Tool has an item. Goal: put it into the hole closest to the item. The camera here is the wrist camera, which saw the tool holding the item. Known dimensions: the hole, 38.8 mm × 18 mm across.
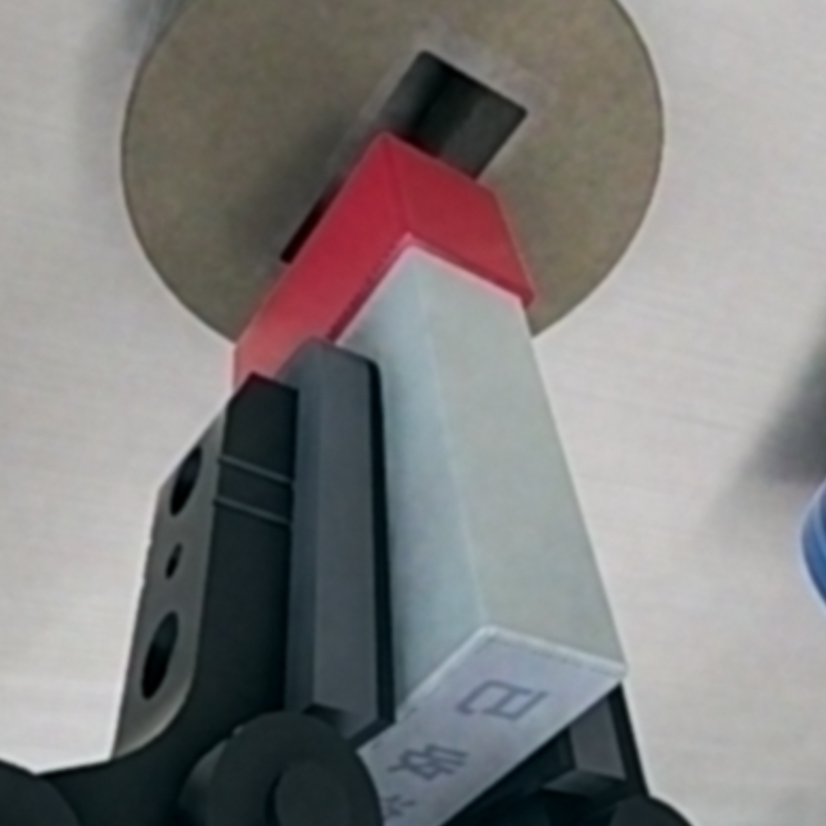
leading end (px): (358, 275)
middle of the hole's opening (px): (398, 188)
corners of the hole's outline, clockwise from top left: (422, 47), (530, 111), (378, 304), (276, 259)
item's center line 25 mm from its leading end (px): (378, 407)
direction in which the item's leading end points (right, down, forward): [-0.11, -0.61, 0.79]
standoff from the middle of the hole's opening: 17 mm
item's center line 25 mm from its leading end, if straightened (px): (374, 414)
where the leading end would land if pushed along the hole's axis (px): (350, 203)
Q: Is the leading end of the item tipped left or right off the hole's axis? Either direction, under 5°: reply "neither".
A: neither
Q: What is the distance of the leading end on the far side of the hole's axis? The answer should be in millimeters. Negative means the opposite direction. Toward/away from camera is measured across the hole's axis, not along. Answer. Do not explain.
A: 1
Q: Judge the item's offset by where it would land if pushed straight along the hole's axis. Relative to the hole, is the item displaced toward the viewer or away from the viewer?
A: Away from the viewer
